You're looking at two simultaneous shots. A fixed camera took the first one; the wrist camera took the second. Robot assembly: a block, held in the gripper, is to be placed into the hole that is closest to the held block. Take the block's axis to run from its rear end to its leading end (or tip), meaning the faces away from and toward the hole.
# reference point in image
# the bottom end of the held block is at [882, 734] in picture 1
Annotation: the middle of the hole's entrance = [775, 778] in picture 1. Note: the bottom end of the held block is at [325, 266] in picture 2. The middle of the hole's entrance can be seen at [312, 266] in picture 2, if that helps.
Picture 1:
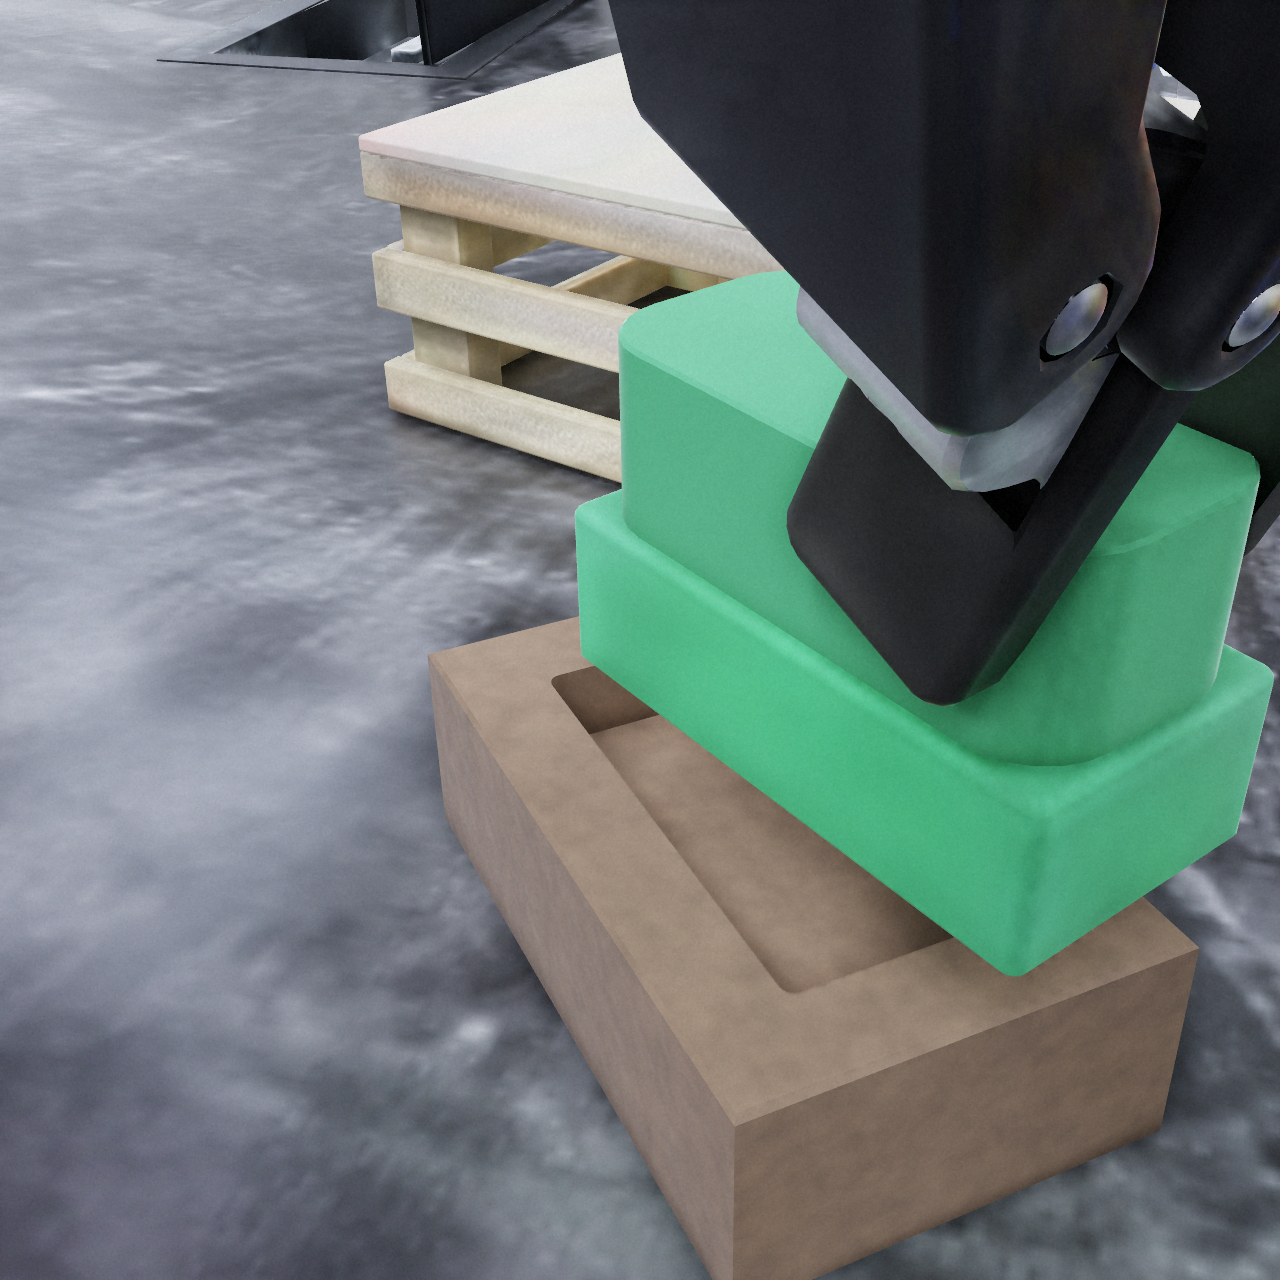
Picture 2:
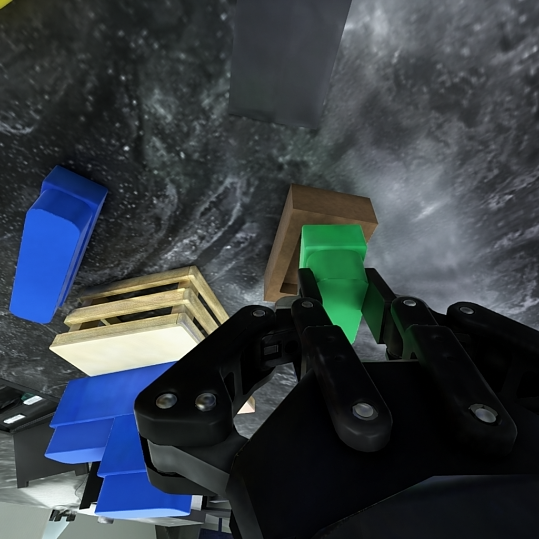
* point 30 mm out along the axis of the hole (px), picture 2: [316, 301]
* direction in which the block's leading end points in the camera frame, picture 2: [0.00, -0.71, 0.71]
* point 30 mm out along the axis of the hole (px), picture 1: [781, 556]

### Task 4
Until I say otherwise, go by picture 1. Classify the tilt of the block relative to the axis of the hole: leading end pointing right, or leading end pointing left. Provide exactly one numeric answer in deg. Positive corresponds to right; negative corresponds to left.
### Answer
-0.6

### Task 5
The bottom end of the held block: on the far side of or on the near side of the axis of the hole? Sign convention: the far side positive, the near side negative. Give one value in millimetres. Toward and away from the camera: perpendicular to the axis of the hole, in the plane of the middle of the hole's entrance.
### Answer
-18.2
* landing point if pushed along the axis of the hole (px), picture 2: [322, 244]

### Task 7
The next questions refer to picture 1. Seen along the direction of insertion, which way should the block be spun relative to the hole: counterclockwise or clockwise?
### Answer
It should be spun clockwise.
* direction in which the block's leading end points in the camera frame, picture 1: [0.02, 0.83, 0.55]

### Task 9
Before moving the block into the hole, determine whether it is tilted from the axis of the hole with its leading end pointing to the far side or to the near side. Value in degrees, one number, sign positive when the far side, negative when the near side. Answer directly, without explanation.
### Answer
1.4
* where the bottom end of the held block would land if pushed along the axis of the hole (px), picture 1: [871, 885]
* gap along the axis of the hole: 19.9 mm
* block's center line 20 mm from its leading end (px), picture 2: [329, 291]

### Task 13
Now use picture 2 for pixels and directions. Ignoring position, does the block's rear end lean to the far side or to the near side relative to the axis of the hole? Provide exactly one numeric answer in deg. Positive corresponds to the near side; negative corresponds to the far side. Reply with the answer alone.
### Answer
1.3
